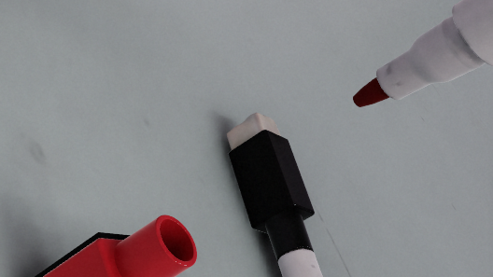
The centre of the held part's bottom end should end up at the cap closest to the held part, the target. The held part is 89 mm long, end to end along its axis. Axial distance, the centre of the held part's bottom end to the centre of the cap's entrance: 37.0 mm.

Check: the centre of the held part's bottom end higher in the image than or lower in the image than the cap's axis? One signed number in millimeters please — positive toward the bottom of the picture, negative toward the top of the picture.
-2

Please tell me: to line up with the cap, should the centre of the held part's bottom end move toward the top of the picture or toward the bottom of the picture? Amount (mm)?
2 mm down

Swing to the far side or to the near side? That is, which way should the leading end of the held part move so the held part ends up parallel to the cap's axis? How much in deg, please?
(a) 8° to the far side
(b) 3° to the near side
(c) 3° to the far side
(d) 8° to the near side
d

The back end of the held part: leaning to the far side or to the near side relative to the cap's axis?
Near side

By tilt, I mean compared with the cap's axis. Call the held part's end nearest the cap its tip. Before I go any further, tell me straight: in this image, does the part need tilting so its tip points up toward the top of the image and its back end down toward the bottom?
No

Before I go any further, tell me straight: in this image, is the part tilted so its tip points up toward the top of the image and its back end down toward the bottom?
Yes

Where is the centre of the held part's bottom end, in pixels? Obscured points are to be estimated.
(356, 102)

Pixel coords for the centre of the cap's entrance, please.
(176, 239)

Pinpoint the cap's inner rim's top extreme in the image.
(163, 220)

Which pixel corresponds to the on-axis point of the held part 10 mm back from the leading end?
(419, 67)

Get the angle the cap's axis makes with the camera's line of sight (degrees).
58

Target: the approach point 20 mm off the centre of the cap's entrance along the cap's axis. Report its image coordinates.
(272, 177)

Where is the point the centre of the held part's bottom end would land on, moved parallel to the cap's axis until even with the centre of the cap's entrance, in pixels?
(167, 228)

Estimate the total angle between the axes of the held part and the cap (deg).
9
